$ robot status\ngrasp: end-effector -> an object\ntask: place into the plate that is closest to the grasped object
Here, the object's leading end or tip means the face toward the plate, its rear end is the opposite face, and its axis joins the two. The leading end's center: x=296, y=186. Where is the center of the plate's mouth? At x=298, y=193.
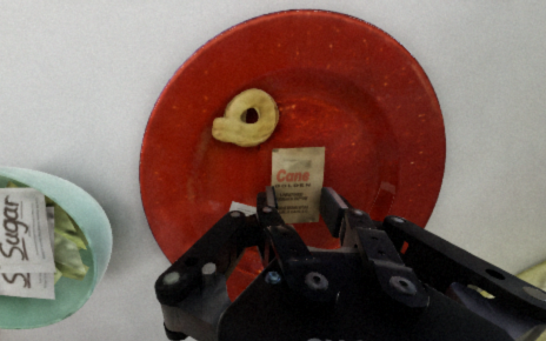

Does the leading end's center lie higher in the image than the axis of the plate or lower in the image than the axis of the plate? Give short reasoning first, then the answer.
Leading end at x=296, y=186, plate at x=298, y=193
Gap along the axis ≈ 9.5 mm
Pushed straight in, it lands at x=292, y=183
Its miss has a component of 9.9 px up in the image
Scale that way ≈ 1.14 px/mm
Offset = 9.9 / 1.14 = 8.7 mm
Answer: Higher
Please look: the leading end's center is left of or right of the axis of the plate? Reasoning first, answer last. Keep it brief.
Leading end at x=296, y=186, plate at x=298, y=193
Gap along the axis ≈ 9.5 mm
Pushed straight in, it lands at x=292, y=183
Its miss has a component of 6.2 px left
Scale that way ≈ 1.15 px/mm
Offset = 6.2 / 1.15 = 5.4 mm
Answer: Left
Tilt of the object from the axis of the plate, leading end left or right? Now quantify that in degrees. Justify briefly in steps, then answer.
Leading end at x=296, y=186
10 mm back along its center line: x=298, y=189
If it were straight, that would be at x=300, y=190
The difference has a component of 1.8 px left
At about 1.31 px/mm, that's 1.8 / 1.31 = 1.4 mm
Its rear end leans asin(1.4 / 10) = 8° that way, so its leading end points right
Answer: 8° right
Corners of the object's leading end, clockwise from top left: x=272, y=146, x=325, y=147, x=318, y=223, x=269, y=222
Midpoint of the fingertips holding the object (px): x=295, y=198
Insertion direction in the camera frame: [-0.08, -0.27, 0.96]
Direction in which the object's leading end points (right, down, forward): [0.06, -0.23, 0.97]
